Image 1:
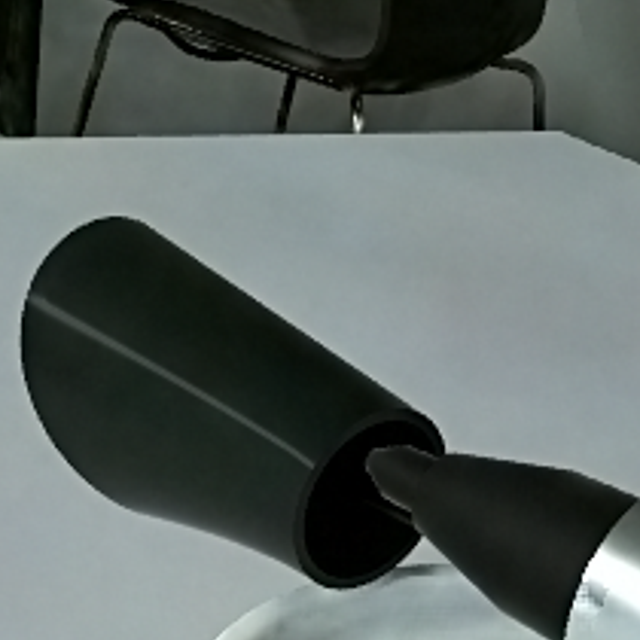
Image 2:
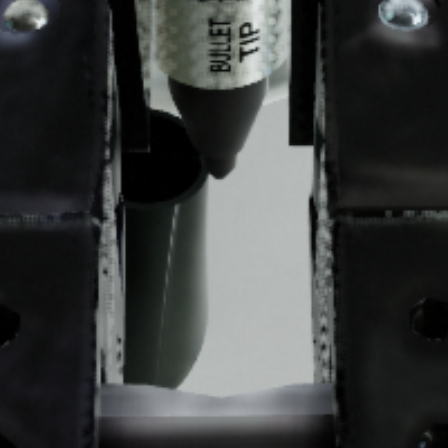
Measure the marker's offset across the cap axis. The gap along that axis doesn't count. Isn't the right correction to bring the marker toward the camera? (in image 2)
No
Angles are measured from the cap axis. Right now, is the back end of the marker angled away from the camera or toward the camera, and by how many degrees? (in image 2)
Toward the camera, 2.5 degrees
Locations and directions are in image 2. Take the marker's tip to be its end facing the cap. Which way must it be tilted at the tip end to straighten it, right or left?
left
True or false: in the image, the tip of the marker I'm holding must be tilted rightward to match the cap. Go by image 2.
False
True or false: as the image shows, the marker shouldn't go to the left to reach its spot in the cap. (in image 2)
False
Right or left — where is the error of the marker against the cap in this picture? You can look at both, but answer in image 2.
Right
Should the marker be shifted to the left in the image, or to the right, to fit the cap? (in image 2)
It should be shifted to the left.
